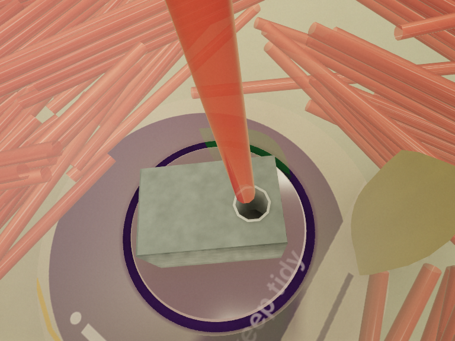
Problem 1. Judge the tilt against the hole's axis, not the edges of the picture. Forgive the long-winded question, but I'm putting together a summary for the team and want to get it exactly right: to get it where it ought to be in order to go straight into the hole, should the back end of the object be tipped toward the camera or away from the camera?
Away

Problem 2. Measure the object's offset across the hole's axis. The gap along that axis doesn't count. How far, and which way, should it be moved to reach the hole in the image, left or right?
1.7 mm right

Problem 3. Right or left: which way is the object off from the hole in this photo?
It's off to the left.

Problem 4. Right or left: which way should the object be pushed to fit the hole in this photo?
It should be pushed to the right.

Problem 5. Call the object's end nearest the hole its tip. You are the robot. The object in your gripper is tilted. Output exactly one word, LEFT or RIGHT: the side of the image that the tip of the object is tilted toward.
RIGHT

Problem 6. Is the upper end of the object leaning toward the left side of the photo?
Yes
